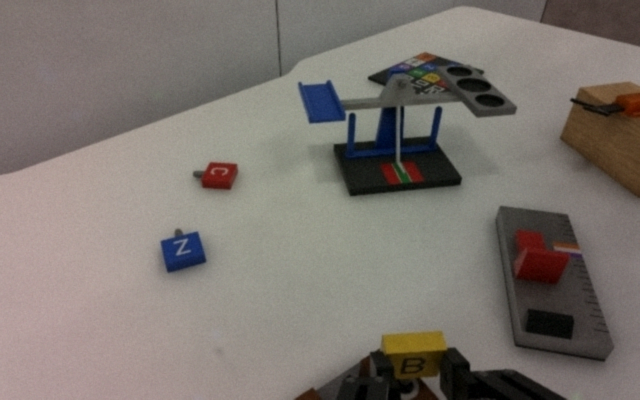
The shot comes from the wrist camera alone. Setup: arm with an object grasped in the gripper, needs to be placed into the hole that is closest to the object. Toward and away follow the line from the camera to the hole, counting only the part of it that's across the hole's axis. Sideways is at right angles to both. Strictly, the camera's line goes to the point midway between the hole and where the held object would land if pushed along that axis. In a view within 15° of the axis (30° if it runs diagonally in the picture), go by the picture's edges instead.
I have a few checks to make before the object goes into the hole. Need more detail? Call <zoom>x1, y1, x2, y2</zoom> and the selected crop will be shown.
<zoom>340, 300, 440, 400</zoom>
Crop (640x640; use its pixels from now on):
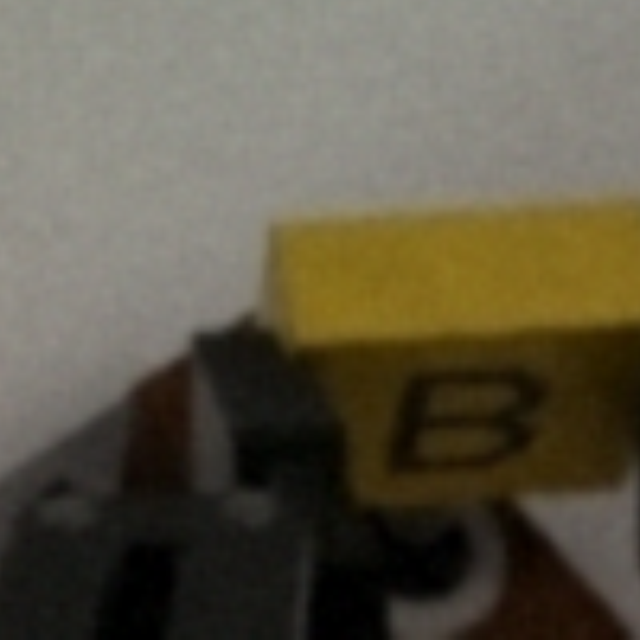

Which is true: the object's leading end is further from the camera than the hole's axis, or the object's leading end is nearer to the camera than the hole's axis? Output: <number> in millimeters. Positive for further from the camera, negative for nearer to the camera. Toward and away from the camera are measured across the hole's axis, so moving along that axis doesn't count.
+1.8

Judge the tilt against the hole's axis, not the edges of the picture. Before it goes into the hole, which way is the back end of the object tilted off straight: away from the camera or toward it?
The back end is tilted 4° toward the camera.

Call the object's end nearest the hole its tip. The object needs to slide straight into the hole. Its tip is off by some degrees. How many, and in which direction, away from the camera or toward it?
4 degrees, away from the camera.
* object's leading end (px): [413, 514]
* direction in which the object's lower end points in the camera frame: [0.01, 0.74, 0.68]
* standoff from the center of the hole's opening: 1.4 mm
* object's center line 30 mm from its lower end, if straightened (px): [468, 279]
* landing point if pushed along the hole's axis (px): [410, 524]
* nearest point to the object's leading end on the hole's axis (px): [412, 537]
